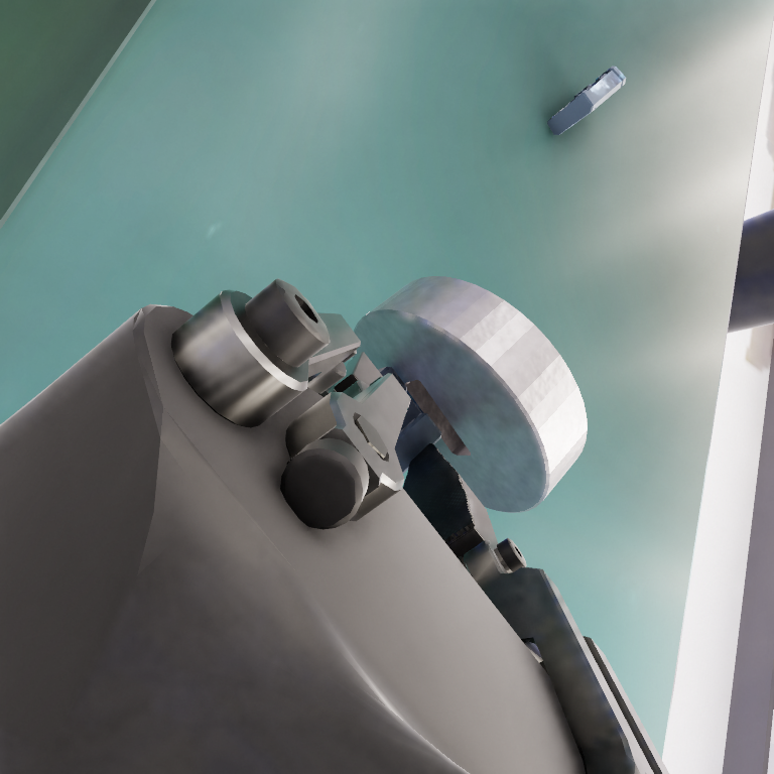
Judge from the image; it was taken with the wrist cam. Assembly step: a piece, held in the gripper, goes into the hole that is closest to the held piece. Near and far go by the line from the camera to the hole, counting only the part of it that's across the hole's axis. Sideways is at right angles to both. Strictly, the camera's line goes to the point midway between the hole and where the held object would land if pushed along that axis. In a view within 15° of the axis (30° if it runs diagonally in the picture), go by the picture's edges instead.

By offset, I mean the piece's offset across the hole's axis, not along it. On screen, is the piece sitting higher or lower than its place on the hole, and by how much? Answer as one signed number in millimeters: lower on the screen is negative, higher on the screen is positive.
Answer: +9.8 mm
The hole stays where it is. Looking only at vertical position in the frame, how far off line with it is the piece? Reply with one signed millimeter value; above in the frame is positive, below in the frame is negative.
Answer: +9.8 mm
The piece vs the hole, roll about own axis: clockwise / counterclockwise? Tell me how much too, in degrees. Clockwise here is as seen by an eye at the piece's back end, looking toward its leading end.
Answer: Counterclockwise, 1 degree
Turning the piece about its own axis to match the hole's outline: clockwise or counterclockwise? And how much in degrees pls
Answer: Clockwise, 1 degree
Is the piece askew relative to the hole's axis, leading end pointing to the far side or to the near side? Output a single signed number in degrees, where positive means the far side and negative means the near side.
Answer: -7
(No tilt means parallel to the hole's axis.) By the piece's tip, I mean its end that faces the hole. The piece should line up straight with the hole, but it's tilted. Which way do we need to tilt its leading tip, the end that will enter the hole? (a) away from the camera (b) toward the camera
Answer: a
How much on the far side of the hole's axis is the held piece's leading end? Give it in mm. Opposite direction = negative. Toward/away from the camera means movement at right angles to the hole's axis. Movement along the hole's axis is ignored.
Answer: 2.7
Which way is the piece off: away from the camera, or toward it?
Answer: away
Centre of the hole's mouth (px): (437,418)
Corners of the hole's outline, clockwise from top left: (402,383), (418,379), (472,455), (453,455)
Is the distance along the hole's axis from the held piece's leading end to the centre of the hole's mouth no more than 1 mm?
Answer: Yes
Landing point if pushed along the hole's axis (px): (414,399)
